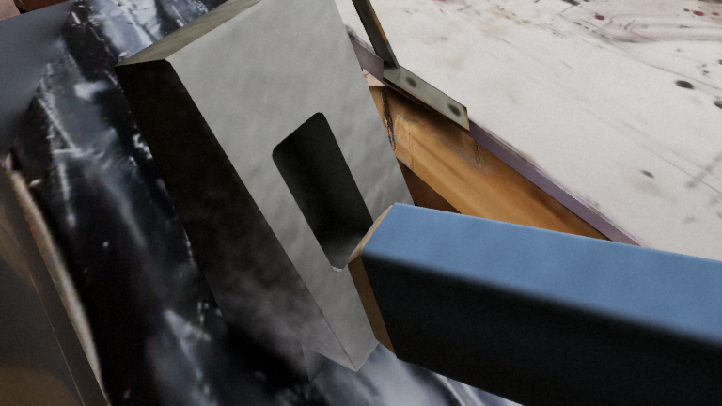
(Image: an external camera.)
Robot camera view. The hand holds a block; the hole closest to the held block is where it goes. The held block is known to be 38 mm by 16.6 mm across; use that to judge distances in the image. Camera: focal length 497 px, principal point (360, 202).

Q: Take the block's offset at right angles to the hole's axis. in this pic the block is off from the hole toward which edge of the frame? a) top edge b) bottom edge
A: b
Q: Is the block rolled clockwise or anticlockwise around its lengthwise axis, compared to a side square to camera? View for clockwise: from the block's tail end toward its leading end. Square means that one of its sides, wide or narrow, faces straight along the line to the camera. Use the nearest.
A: Clockwise
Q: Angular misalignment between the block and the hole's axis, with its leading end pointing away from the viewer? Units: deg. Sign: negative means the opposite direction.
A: -11
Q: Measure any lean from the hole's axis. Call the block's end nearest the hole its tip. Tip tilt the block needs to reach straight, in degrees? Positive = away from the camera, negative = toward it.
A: +11°
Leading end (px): (379, 280)
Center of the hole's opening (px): (329, 195)
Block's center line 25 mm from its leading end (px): (484, 309)
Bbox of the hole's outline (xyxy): [268, 108, 377, 275]
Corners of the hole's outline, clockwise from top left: (268, 152), (321, 108), (377, 230), (336, 275)
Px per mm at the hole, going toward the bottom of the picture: 3.9
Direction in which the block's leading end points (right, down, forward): [-0.84, -0.16, 0.53]
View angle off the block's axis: 62°
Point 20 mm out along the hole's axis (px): (389, 206)
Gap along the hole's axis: 20.2 mm
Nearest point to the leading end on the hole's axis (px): (389, 206)
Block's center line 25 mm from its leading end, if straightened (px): (474, 310)
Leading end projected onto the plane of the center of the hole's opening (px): (320, 261)
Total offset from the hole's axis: 17.1 mm
